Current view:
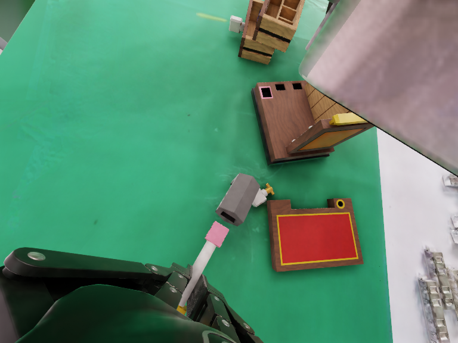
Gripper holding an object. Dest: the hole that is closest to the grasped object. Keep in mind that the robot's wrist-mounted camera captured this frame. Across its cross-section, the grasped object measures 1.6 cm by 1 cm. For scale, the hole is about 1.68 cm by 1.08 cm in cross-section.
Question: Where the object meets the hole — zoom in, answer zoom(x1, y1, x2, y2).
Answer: zoom(170, 180, 280, 290)
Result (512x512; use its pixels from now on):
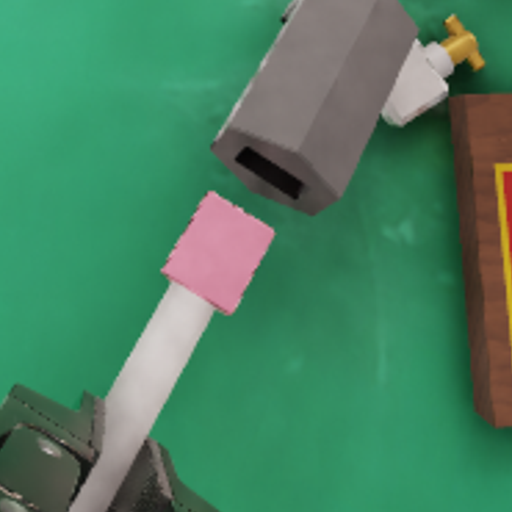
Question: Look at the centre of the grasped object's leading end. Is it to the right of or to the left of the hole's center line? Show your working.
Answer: Leading end at (239, 212), hole at (272, 173)
Gap along the axis ≈ 11.1 mm
Pushed straight in, it lands at (264, 167)
Its miss has a component of 9.9 px left
Scale that way ≈ 4.66 px/mm
Offset = 9.9 / 4.66 = 2.1 mm
Answer: Left
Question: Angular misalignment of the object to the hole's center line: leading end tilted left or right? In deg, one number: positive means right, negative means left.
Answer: 0
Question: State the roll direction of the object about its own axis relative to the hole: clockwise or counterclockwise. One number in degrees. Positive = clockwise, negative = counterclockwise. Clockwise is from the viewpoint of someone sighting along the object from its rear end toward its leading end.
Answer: -4
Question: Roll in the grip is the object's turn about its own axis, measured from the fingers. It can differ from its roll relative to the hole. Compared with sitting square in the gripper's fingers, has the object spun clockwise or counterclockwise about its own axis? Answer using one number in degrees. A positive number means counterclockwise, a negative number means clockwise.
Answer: 4
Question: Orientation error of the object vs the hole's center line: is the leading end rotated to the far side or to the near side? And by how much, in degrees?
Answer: 10° to the near side
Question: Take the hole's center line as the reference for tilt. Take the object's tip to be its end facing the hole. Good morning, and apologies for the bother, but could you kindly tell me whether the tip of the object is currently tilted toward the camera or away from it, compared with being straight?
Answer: Toward
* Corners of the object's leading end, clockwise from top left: (208, 189), (276, 230), (268, 234), (204, 195)
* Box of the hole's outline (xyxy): [232, 145, 313, 201]
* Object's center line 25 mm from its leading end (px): (175, 328)
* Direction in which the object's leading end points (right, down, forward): [0.48, -0.76, 0.43]
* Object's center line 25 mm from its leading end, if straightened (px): (176, 327)
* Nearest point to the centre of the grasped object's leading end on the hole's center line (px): (247, 218)
